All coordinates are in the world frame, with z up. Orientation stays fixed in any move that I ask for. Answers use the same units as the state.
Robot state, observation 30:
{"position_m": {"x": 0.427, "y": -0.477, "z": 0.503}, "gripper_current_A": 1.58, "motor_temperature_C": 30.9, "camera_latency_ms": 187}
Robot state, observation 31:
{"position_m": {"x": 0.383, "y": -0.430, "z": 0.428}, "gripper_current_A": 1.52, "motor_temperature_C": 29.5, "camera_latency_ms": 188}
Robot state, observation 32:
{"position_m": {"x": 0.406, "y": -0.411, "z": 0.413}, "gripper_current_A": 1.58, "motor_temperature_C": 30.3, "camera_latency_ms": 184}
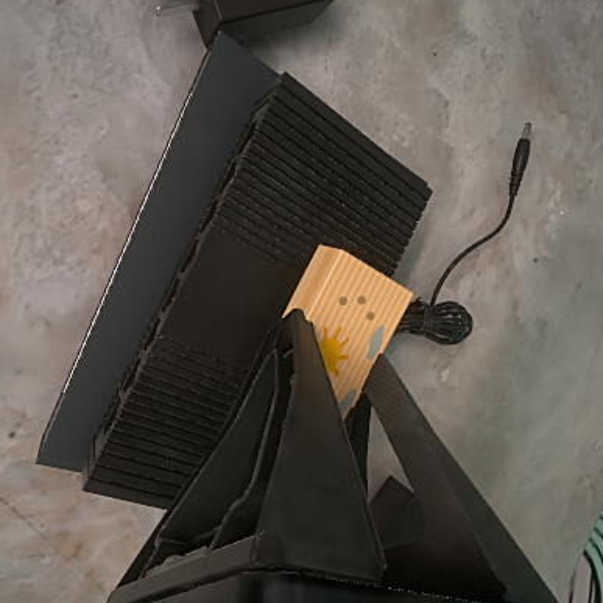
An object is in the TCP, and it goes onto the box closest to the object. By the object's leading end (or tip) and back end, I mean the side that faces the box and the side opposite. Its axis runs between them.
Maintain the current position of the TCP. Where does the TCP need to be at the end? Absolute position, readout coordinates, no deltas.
{"x": 0.406, "y": -0.411, "z": 0.413}
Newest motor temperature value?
30.3 C
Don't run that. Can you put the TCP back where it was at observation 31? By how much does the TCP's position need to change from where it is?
{"x": -0.023, "y": -0.019, "z": 0.015}
